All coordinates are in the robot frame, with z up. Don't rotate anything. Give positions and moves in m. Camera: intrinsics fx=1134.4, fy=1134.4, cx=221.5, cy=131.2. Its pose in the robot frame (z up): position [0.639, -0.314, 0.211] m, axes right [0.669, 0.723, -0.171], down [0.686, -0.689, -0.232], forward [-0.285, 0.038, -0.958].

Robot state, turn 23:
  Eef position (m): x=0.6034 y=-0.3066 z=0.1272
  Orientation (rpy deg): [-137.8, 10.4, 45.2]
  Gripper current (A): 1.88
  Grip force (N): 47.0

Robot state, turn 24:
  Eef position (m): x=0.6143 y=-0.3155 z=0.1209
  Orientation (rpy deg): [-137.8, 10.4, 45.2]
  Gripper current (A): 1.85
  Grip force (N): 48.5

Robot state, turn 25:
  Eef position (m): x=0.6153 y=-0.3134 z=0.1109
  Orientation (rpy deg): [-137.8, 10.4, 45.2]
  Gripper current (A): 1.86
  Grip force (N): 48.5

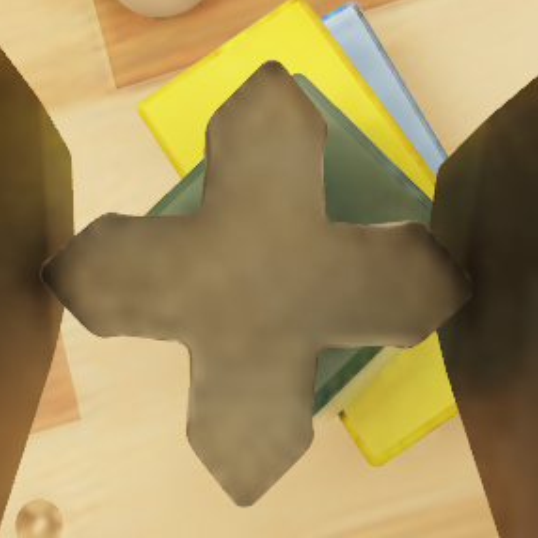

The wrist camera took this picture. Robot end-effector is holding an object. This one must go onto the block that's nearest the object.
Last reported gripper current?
1.86 A
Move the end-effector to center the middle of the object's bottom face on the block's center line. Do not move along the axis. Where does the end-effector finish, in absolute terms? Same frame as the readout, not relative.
x=0.6144 y=-0.3084 z=0.1109
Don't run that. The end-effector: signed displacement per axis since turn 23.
x=0.0119 y=-0.0068 z=-0.0163
